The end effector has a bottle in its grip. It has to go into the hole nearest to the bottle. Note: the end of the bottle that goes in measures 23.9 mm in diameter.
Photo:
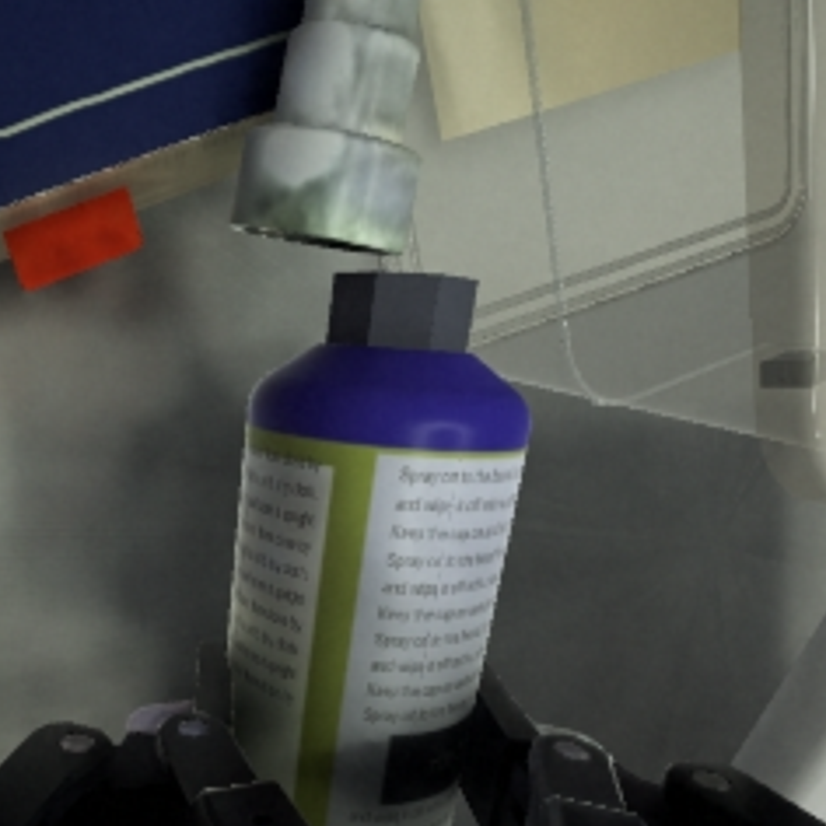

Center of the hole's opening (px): (314,241)
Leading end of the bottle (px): (403,278)
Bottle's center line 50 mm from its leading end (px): (364,552)
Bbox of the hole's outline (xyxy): [239, 228, 390, 253]
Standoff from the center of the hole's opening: 4 mm
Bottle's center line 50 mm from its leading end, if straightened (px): (338,543)
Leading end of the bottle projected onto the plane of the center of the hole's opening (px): (408,255)

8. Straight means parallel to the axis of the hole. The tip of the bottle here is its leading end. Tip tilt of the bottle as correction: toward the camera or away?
As correction, the tip should be tilted 3.6° toward the camera.

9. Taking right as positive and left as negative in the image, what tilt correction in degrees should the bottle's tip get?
6.0°

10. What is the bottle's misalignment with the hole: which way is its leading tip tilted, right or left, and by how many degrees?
Left, 6.0 degrees
